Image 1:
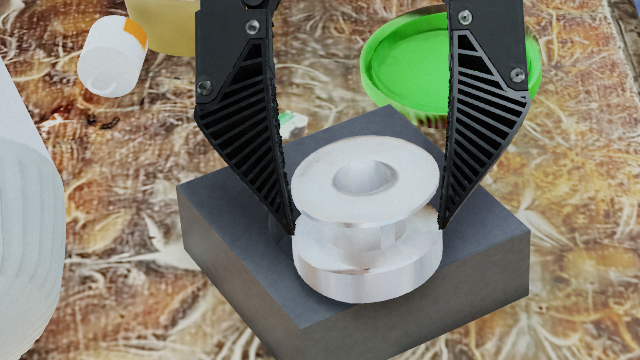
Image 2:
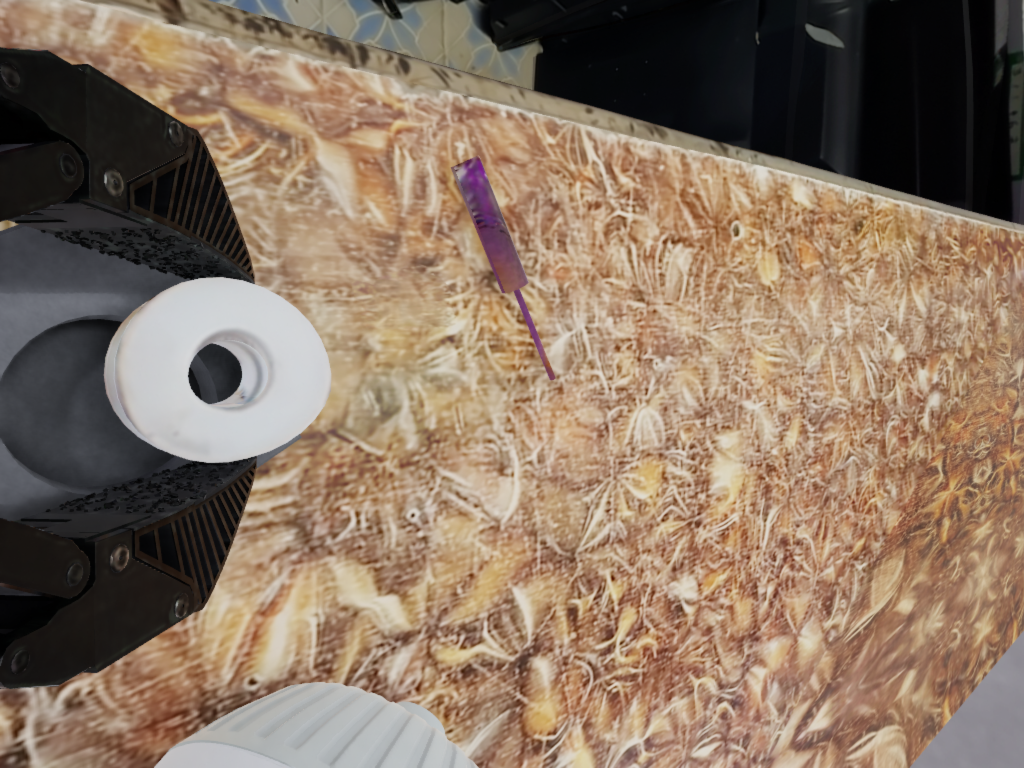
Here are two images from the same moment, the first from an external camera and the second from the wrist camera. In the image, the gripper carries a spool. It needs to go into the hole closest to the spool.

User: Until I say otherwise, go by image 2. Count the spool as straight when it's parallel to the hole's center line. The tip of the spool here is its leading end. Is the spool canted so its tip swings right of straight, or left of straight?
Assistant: Right
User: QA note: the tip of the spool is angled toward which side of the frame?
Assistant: Right
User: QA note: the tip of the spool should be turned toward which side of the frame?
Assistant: Left
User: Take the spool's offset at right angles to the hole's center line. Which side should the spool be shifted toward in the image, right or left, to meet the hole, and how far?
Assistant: Left, 23.6 mm
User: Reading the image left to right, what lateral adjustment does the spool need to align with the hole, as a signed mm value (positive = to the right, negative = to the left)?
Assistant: -23.6 mm
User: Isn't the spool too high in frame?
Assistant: Yes
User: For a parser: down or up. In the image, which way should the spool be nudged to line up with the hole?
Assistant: down
